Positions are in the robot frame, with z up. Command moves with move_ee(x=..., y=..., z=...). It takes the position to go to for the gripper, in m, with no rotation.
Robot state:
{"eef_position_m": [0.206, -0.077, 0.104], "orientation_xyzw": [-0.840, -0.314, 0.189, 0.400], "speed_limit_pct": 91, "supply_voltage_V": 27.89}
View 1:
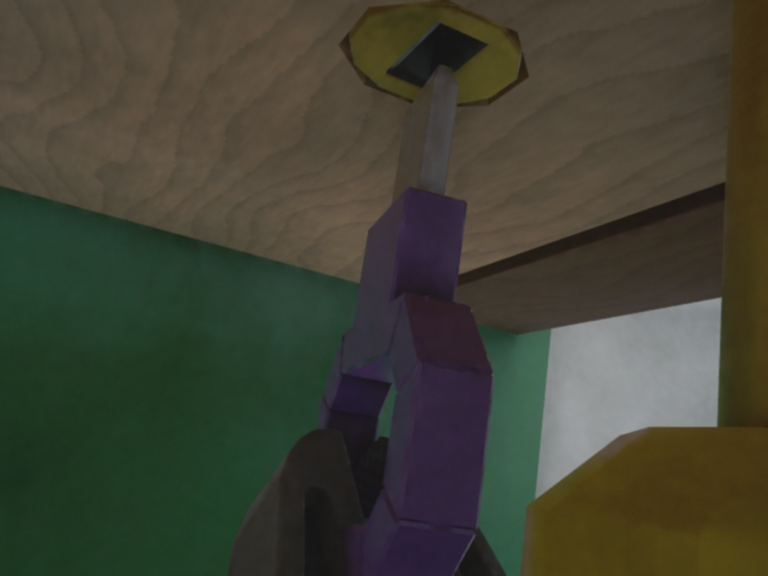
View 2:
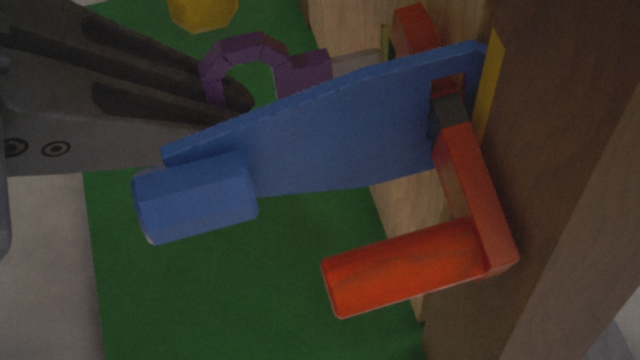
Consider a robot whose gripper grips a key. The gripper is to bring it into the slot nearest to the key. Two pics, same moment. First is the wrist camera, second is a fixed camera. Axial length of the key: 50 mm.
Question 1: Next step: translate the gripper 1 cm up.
move_ee(x=0.206, y=-0.077, z=0.114)
